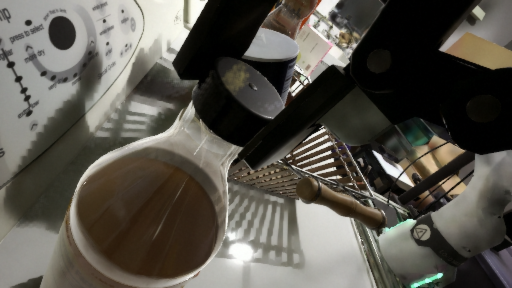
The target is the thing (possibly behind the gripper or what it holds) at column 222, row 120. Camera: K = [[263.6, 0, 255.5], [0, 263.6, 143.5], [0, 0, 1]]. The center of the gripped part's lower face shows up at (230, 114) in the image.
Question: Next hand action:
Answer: Swing the gripped part's top 4° left and 3° to the far side, pivoting on its leading end. Shift the gripped part 1.2 mm left and 1.7 mm to the near side. Then push it straight on.
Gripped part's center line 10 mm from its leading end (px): (247, 94)
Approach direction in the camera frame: [-0.56, 0.65, 0.51]
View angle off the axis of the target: 59°
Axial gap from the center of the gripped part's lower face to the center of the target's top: 3.2 mm
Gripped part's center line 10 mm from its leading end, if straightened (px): (246, 92)
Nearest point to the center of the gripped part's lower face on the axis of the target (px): (226, 113)
